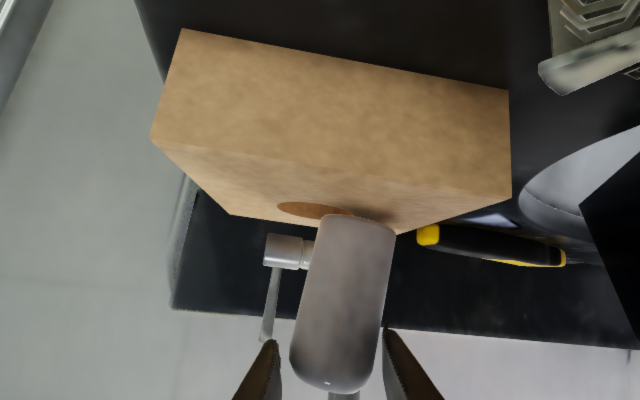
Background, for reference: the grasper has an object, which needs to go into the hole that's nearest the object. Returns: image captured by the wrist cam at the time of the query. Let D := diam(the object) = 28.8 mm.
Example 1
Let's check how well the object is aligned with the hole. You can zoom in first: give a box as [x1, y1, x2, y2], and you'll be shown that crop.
[230, 80, 550, 400]
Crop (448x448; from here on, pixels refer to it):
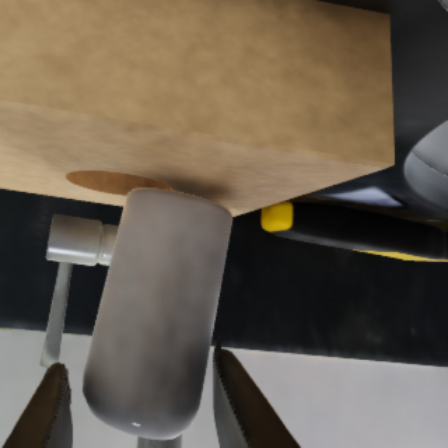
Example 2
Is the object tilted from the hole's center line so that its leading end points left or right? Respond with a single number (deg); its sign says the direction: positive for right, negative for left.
6
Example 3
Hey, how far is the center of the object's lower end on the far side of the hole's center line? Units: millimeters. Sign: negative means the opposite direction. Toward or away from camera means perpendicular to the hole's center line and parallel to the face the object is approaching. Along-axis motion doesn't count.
-1
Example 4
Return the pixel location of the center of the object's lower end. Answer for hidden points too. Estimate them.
(179, 201)
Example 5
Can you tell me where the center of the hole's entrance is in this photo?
(118, 185)
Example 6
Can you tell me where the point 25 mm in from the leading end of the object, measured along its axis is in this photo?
(159, 295)
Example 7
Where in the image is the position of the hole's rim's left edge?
(66, 178)
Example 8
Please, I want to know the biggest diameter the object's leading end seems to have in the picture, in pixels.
106
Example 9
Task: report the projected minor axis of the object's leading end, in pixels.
21
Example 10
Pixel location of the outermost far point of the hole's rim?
(121, 195)
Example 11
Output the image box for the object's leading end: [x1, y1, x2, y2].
[128, 185, 233, 216]
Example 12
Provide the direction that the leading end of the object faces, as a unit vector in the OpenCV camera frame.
[0.24, -0.94, 0.24]
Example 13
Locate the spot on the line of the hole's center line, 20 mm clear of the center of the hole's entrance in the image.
(108, 258)
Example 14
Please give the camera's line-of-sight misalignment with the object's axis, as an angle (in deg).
79
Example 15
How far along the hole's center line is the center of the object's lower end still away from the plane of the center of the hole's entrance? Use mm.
3 mm
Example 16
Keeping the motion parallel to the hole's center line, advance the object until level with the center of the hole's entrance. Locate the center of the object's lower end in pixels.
(180, 192)
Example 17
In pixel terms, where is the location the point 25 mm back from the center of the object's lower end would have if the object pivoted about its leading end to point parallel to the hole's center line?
(170, 297)
